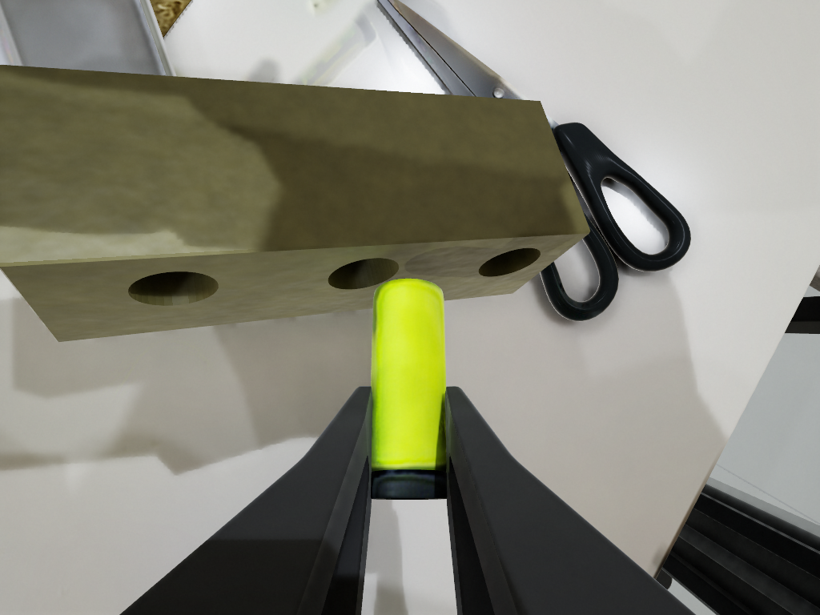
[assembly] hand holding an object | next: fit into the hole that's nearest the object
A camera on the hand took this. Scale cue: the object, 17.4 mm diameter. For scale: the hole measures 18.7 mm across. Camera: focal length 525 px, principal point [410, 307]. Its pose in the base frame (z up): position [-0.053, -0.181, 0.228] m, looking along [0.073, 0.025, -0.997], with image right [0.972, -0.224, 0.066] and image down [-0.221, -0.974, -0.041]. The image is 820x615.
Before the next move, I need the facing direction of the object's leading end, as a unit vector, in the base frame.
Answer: [0.23, 0.92, -0.32]
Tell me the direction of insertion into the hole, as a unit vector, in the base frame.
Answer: [0.00, 0.96, -0.28]
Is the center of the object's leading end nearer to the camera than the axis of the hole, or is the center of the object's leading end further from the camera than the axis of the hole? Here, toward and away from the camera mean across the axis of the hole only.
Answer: nearer
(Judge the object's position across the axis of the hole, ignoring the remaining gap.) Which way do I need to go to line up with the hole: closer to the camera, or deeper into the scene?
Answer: Deeper into the scene.
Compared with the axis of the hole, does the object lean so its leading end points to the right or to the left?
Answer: right
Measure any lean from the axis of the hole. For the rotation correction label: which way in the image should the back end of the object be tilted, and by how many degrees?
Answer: Right, 13.3°
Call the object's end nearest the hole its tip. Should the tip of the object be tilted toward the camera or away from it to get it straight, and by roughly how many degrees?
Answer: Toward the camera, 3.4°
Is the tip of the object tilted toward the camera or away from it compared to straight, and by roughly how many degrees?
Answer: Away from the camera, 3.4°
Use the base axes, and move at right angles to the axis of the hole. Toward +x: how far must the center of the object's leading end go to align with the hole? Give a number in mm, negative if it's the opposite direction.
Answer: -9.8
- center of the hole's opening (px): [363, 274]
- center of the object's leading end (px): [408, 290]
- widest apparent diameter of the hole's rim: 72 px
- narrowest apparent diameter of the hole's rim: 28 px
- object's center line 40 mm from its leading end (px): [408, 459]
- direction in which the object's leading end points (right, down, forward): [0.00, -0.93, 0.36]
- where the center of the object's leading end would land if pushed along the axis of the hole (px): [400, 259]
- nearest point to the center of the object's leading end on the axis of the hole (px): [370, 305]
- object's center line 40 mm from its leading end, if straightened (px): [450, 454]
